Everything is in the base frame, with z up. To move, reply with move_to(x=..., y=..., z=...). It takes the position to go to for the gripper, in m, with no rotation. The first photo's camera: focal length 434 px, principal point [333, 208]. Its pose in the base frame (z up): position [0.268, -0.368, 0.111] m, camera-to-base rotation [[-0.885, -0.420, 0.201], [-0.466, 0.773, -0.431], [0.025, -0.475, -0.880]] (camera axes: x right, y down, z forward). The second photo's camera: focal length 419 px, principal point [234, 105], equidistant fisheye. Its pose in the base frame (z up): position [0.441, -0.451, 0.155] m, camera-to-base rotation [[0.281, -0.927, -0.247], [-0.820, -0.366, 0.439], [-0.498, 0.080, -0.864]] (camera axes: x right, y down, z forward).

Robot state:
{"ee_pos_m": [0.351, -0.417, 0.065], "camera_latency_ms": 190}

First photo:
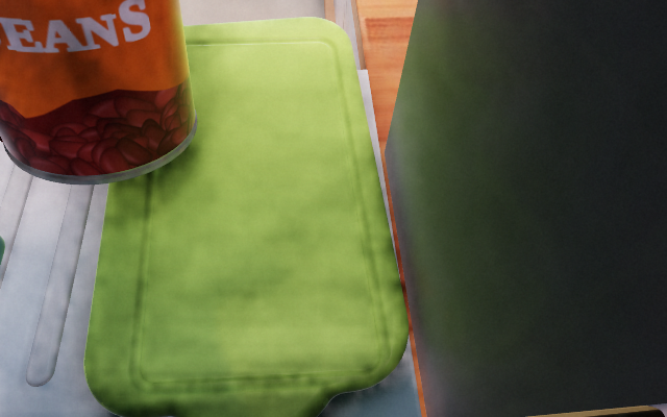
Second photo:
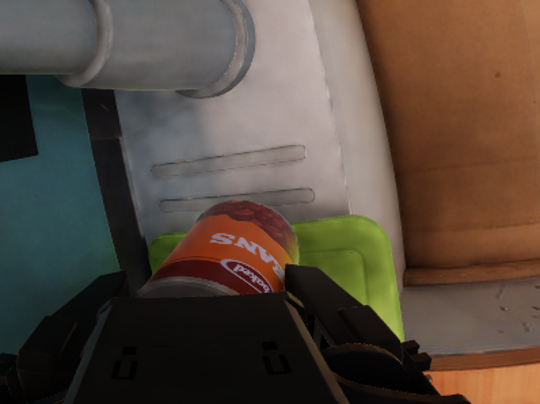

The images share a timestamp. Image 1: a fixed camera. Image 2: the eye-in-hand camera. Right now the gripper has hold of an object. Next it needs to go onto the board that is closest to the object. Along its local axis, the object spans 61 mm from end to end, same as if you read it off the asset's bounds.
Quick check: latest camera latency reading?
190 ms
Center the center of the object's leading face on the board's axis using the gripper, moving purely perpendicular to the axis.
move_to(x=0.317, y=-0.427, z=0.065)
